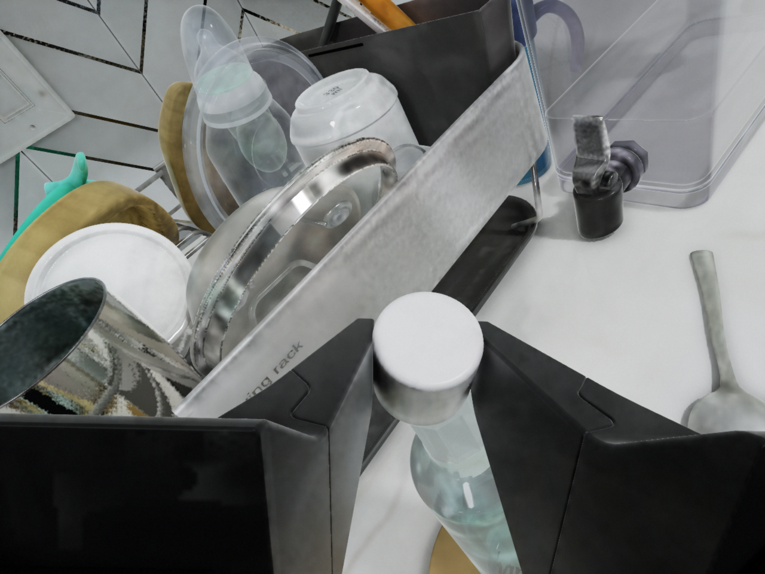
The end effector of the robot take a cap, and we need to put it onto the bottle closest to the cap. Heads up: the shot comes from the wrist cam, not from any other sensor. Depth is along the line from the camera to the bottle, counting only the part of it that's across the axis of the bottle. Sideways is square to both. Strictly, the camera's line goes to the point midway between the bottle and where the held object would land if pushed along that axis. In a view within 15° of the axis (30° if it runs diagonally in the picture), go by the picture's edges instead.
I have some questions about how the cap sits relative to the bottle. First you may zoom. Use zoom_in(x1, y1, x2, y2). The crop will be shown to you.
zoom_in(350, 290, 540, 480)
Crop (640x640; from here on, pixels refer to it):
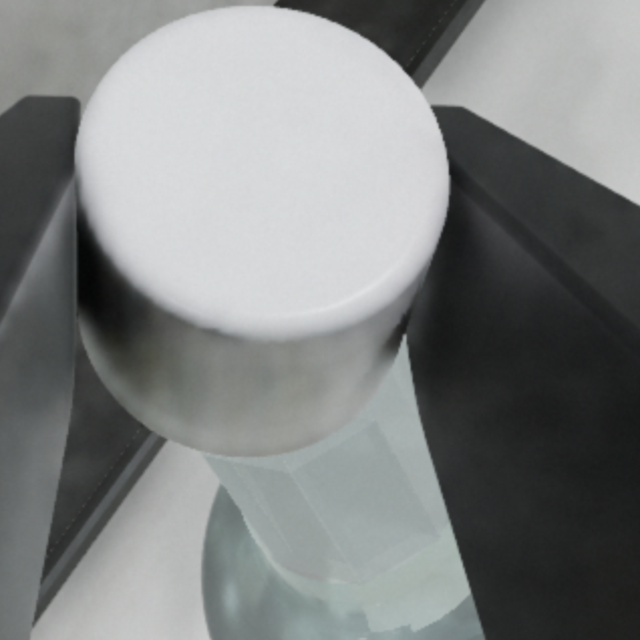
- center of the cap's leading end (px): [238, 298]
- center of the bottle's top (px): [283, 360]
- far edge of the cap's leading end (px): [176, 163]
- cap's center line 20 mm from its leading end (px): [261, 163]
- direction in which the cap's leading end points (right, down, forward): [0.00, 0.57, 0.82]
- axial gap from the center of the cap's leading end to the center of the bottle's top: 8 mm
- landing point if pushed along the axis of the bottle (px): [273, 357]
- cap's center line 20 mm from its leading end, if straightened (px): [131, 118]
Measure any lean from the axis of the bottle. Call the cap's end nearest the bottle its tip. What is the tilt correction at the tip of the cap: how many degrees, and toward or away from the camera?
22° toward the camera
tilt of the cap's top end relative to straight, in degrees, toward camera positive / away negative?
+22°
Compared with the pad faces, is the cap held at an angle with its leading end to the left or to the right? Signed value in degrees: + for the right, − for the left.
1
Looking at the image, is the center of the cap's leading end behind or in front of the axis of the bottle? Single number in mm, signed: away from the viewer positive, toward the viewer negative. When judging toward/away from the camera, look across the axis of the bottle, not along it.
1
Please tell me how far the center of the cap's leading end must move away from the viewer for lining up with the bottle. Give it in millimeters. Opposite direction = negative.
-1
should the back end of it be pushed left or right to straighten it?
left
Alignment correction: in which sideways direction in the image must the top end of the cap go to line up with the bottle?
Left
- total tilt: 26°
